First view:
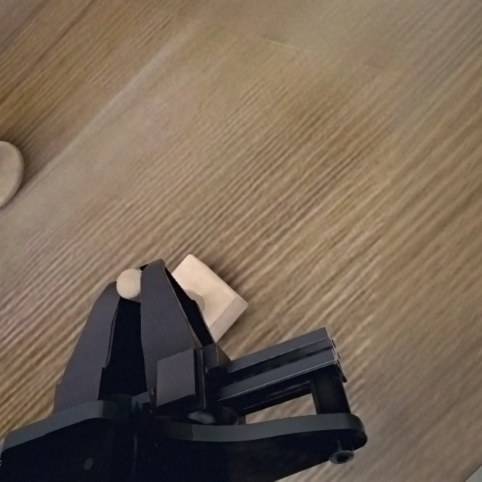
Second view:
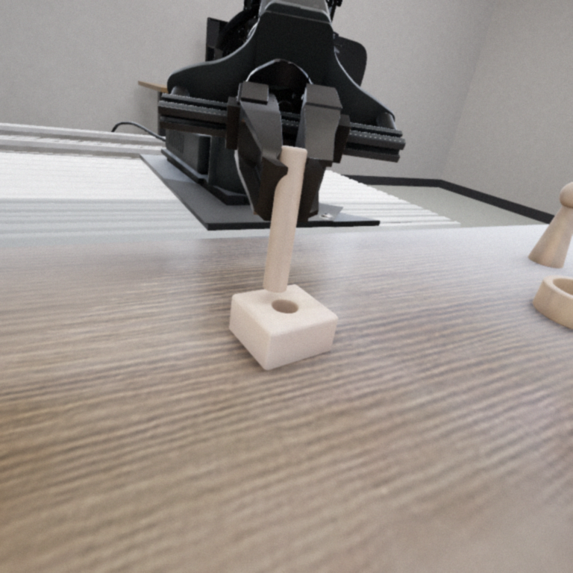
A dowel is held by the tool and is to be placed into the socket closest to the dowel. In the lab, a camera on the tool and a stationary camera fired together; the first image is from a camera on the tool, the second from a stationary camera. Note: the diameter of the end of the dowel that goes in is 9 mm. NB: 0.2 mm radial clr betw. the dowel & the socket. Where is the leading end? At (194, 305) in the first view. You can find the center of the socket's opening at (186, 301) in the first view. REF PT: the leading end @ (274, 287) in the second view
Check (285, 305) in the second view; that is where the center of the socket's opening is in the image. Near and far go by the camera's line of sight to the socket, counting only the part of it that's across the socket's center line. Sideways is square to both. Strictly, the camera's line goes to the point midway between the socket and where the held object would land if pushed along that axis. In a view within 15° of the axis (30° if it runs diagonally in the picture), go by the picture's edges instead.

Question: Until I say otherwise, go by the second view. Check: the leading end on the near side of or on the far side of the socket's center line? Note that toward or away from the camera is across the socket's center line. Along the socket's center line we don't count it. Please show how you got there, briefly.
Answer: The second view: leading end at (274, 287), socket at (285, 305)
The first view: leading end at (194, 305), socket at (186, 301)
Let g be the gap along the axis, d the offset away from the second view's camera, and s the offset to the right in the second view
s ≈ -4.8 mm
In the second view it looks 5.8 mm out along the axis: 0.88 g + 0.48 d + 0.01 s = 5.8
In the first view it looks -3.2 mm out along the axis: 0.47 g - 0.55 d + 0.69 s = -3.2
Solving: g = 4.6 mm, d = 3.7 mm
So: far side

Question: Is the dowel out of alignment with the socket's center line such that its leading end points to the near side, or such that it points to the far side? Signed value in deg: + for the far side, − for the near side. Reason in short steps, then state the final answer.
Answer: If it were straight, the dowel would be seen about 64° from end-on
It's seen about 68° from end-on
Its tail end leans 68 - 64 = 4° to the far side, so its leading end points to the near side
So: -4

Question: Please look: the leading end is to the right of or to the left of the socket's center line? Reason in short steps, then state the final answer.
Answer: Leading end at (274, 287), socket at (285, 305)
Gap along the axis ≈ 4.6 mm
Pushed straight in, it lands at (273, 298)
Its miss has a component of 12.9 px left
Scale that way ≈ 2.68 px/mm
Offset = 12.9 / 2.68 = 4.8 mm
So: left
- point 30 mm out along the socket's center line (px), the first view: (150, 282)
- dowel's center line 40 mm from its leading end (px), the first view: (143, 287)
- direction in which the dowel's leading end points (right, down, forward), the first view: [0.31, 0.25, 0.92]
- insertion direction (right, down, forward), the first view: [0.32, 0.33, 0.89]
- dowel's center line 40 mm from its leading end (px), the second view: (291, 178)
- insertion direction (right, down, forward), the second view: [-0.14, 0.89, 0.44]
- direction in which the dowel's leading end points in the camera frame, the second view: [-0.15, 0.92, 0.36]
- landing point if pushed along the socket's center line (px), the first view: (199, 308)

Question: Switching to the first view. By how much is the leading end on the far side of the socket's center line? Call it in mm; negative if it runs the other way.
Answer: -6.1
